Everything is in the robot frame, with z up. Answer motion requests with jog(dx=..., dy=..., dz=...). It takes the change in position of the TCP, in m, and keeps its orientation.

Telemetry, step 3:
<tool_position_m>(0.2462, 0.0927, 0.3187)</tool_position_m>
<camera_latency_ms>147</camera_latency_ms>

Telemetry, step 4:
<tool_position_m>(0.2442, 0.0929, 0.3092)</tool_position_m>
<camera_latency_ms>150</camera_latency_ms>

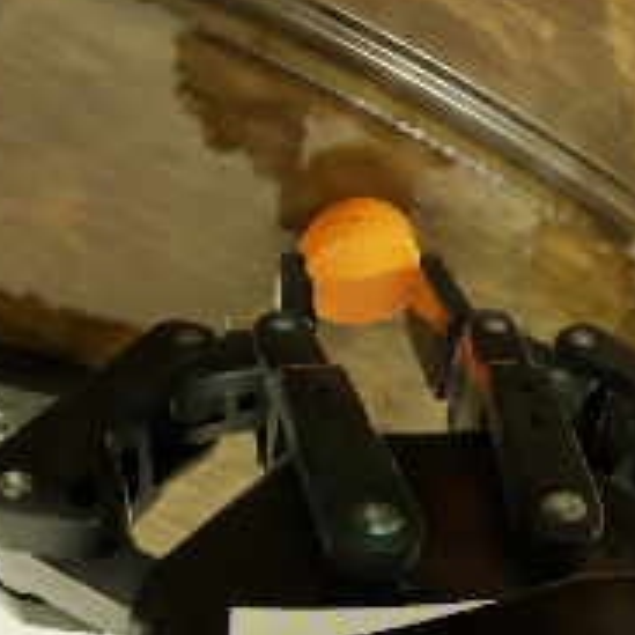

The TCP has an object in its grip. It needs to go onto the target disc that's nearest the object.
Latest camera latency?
150 ms
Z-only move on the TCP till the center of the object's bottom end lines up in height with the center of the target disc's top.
jog(dx=0.0000, dy=0.0000, dz=-0.0034)
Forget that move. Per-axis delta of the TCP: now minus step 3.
(-0.0020, 0.0002, -0.0095)
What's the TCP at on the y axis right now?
0.0929
